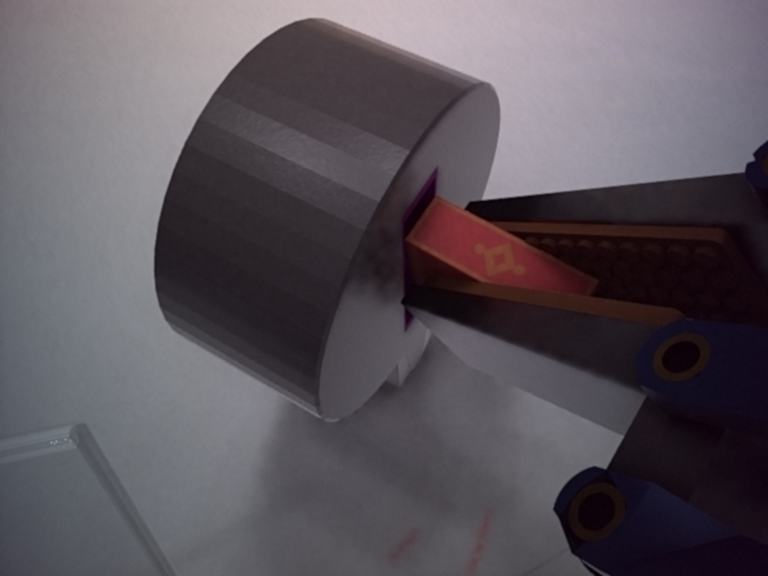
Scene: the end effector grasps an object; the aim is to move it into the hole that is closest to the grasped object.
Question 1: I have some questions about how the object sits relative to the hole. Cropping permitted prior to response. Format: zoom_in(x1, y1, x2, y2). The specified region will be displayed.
zoom_in(300, 80, 590, 370)
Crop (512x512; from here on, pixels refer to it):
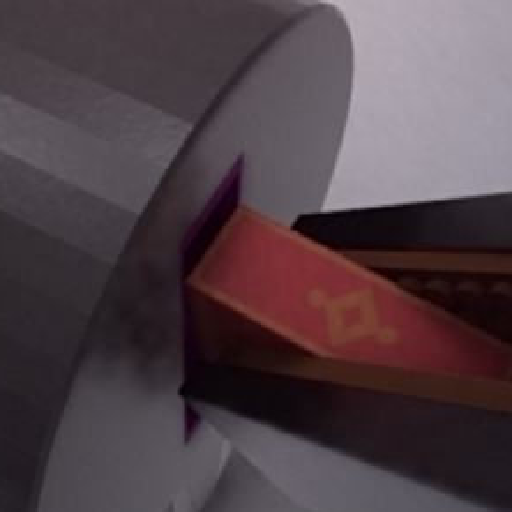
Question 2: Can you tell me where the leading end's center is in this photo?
(226, 328)
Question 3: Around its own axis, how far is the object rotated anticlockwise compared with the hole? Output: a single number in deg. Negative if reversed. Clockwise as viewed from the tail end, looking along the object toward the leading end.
8.0
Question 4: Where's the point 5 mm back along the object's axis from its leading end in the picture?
(263, 348)
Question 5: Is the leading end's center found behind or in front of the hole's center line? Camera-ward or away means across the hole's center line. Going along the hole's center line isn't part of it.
in front
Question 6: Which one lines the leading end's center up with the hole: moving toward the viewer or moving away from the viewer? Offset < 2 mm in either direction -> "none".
away
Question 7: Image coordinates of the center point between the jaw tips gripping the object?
(317, 363)
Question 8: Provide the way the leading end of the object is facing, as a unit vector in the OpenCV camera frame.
[-0.82, -0.48, 0.31]
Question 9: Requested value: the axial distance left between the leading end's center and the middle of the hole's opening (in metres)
0.003
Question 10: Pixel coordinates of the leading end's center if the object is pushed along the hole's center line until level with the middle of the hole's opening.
(201, 315)
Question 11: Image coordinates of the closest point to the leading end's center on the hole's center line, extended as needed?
(234, 331)
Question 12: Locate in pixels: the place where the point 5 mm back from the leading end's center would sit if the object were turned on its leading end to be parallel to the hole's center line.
(264, 346)
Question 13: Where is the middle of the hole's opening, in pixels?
(210, 319)
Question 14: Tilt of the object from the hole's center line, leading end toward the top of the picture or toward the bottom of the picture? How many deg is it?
3.1° up
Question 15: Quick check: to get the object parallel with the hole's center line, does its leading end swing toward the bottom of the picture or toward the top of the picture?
down
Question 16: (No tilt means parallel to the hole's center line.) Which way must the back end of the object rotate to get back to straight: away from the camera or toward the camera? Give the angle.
Away from the camera, 2.5°
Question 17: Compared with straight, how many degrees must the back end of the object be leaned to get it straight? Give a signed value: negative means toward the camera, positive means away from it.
+2.5°
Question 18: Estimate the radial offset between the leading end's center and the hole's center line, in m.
0.004
